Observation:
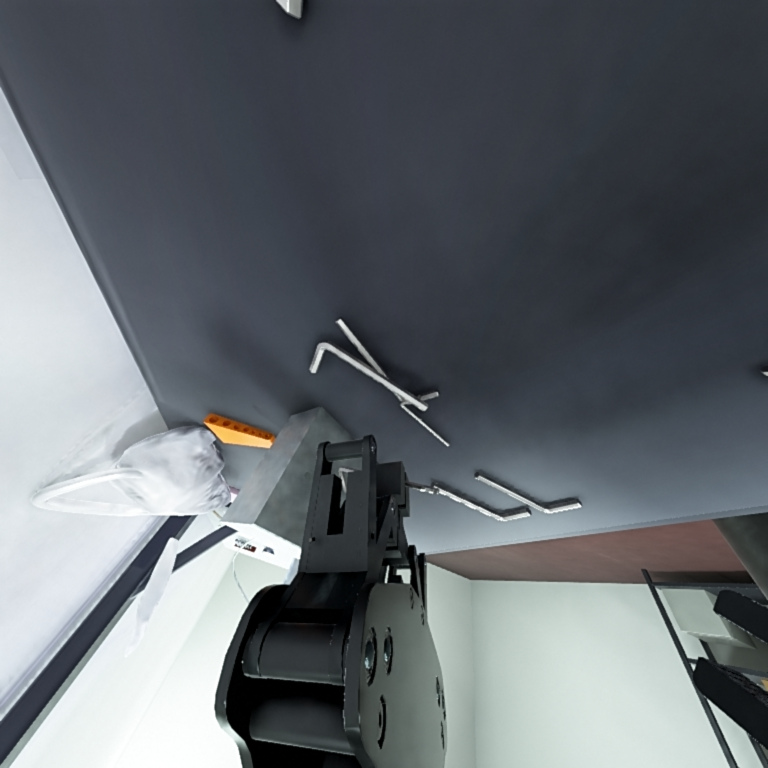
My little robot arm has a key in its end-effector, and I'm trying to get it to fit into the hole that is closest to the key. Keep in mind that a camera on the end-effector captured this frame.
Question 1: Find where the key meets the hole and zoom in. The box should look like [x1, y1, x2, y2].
[230, 390, 450, 610]
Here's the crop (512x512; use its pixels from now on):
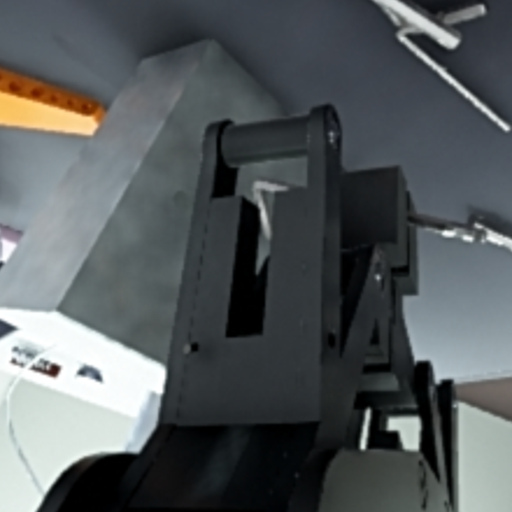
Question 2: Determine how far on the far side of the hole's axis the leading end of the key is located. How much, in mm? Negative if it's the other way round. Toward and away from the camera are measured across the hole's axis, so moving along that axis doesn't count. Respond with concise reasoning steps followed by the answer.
Leading end at (259,207), hole at (199,213)
Gap along the axis ≈ 25.5 mm
Pushed straight in, it lands at (190,212)
Its miss has a component of 9.2 px toward the camera
Scale that way ≈ 3.07 px/mm
Offset = 9.2 / 3.07 = 3.0 mm
So: -3.0
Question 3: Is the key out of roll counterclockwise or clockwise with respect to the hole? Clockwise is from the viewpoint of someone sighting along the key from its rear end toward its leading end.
Clockwise
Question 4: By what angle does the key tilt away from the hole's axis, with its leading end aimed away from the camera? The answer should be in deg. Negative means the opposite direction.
-8
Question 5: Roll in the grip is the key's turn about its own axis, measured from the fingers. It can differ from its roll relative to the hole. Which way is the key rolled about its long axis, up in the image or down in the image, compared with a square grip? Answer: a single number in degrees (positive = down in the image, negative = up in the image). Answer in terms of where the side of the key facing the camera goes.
-16
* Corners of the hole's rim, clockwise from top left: (178,187), (225,222), (218,237), (171,202)
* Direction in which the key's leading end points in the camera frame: [-0.87, -0.01, 0.49]
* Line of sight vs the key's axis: 54 degrees
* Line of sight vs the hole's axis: 39 degrees
